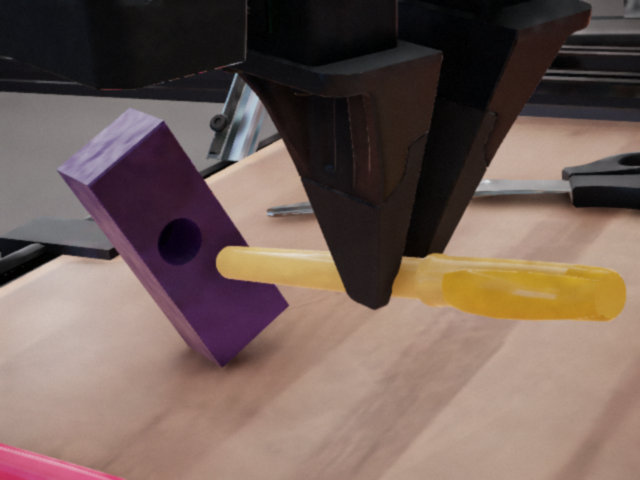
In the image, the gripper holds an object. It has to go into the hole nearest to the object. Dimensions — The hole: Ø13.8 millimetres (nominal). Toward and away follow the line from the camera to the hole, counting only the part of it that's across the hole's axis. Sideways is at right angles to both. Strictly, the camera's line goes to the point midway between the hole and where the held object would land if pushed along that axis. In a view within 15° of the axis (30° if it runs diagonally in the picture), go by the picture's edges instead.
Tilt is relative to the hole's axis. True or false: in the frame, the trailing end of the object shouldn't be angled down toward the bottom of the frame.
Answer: False
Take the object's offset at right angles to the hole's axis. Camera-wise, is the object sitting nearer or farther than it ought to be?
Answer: farther
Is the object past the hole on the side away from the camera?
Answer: Yes
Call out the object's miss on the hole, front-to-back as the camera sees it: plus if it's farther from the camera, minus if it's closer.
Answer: +6.6 mm
